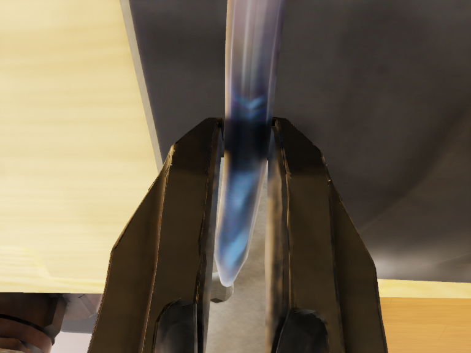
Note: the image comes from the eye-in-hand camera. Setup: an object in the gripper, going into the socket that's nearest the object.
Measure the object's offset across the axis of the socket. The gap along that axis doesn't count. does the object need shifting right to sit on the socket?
no
